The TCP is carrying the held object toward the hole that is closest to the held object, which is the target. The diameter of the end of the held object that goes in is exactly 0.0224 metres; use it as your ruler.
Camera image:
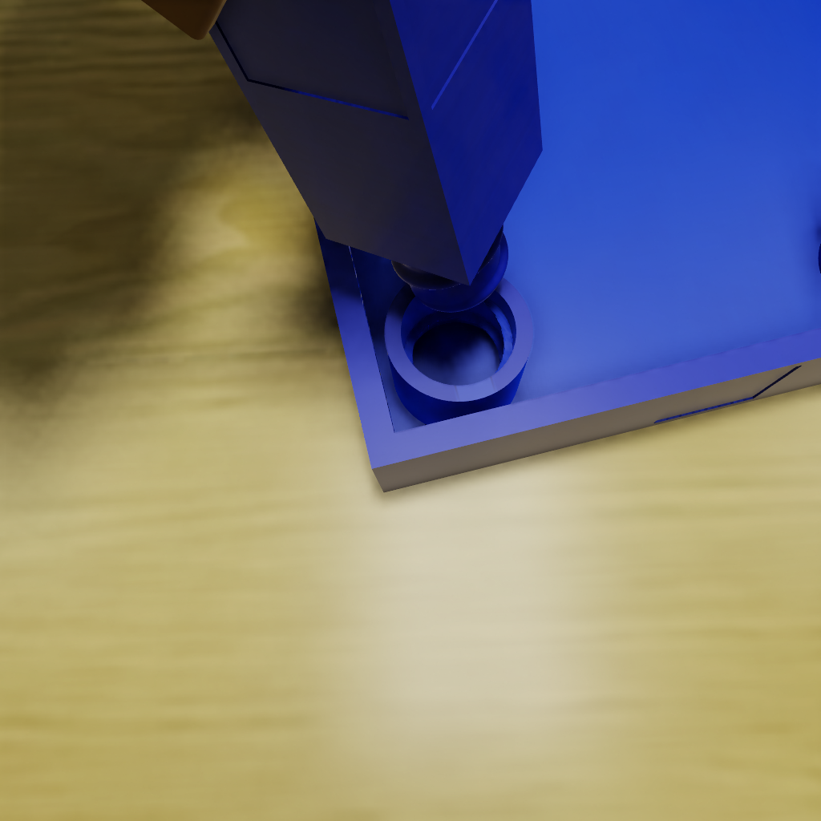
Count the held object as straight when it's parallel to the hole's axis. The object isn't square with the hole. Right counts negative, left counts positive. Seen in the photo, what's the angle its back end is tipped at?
11°

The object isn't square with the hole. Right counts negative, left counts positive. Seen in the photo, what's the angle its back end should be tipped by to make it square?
-11°

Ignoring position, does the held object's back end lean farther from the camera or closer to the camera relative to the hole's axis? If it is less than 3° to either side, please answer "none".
farther

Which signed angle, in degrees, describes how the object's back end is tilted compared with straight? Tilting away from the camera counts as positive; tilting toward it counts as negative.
+6°

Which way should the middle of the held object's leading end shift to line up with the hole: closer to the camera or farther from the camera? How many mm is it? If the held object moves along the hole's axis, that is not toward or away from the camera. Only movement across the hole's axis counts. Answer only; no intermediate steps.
closer, 11.4 mm

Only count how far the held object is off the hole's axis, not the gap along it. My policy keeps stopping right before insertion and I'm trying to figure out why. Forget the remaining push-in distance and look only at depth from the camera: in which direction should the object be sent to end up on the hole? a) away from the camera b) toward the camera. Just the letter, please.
b

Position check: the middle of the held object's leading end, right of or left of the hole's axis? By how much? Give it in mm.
left, 1.0 mm

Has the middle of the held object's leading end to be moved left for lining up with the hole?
no
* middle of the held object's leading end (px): (456, 272)
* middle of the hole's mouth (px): (458, 330)
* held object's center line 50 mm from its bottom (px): (399, 85)
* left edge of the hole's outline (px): (400, 328)
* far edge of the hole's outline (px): (460, 277)
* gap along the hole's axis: 4.2 mm
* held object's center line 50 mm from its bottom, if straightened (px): (462, 108)
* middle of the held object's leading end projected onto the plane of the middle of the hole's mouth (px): (455, 281)
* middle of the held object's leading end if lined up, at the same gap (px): (458, 322)
